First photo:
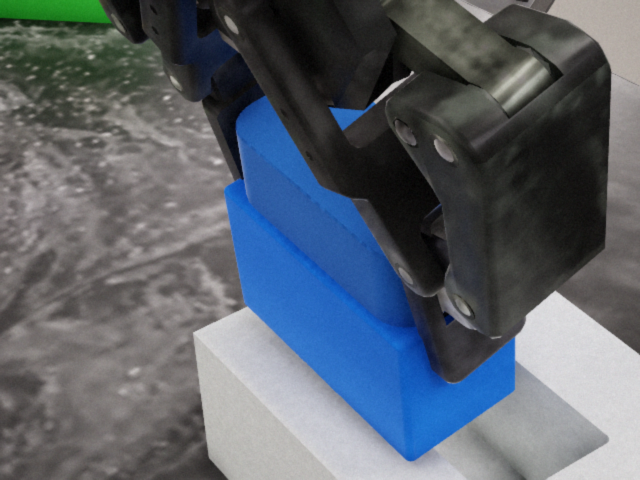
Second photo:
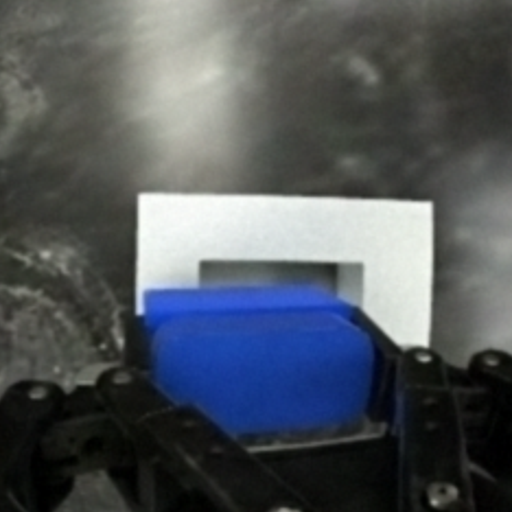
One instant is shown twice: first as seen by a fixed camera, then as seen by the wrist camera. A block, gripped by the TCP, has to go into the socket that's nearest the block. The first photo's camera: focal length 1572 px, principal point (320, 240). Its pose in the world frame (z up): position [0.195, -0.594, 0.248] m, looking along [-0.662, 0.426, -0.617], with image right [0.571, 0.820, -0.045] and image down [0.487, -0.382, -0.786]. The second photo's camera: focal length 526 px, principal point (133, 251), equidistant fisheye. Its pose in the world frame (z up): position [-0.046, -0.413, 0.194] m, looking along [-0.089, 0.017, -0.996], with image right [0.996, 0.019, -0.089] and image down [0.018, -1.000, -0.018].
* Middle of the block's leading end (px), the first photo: (375, 343)
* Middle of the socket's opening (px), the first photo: (461, 390)
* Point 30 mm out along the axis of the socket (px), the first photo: (462, 289)
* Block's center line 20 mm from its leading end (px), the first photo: (369, 285)
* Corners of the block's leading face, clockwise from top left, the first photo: (241, 301), (344, 237), (518, 389), (410, 464)
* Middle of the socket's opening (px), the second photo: (283, 303)
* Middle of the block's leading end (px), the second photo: (230, 329)
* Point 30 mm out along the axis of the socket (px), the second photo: (301, 311)
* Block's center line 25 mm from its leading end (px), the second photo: (243, 348)
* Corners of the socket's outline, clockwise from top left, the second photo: (199, 259), (364, 261), (360, 346), (196, 345)
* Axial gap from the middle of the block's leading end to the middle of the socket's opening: 5 mm
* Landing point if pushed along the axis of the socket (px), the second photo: (228, 327)
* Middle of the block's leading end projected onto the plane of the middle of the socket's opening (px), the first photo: (375, 359)
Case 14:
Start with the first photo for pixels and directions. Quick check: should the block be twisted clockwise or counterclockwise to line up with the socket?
clockwise
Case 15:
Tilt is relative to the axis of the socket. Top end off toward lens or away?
toward
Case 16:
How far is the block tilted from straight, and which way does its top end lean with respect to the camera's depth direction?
8 degrees, top end toward the camera
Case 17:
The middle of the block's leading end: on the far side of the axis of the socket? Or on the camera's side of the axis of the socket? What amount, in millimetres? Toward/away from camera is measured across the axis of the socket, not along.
11 mm to the far side
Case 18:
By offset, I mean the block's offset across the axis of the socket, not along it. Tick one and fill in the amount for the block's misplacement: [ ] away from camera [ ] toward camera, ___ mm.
Away from camera, 11 mm
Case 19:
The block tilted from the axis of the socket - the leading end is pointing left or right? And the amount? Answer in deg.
2 deg right
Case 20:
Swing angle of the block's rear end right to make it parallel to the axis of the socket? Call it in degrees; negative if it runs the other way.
2
